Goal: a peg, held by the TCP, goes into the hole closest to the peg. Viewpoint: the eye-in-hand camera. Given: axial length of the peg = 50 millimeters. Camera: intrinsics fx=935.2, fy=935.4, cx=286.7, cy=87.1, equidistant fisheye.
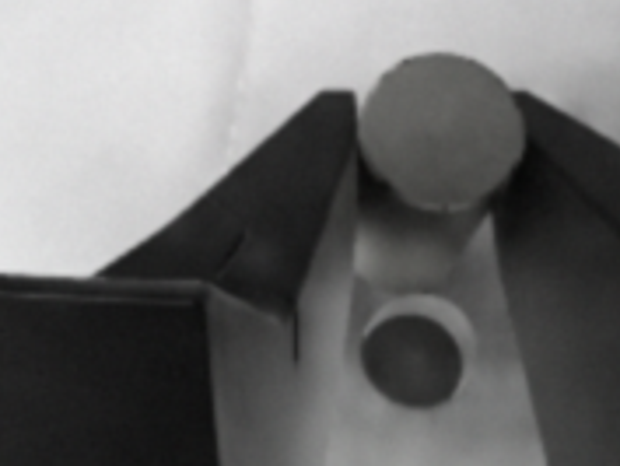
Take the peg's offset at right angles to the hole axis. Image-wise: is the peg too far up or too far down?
Too far up

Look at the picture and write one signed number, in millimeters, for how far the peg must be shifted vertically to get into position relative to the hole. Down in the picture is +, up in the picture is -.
+15.4 mm

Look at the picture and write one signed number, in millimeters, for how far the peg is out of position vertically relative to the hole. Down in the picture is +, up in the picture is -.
-15.4 mm

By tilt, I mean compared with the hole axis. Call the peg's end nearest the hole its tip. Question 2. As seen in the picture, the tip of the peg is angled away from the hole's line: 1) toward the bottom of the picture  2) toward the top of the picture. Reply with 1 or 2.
2

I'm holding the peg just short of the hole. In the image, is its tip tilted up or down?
Up

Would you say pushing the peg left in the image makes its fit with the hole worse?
Yes
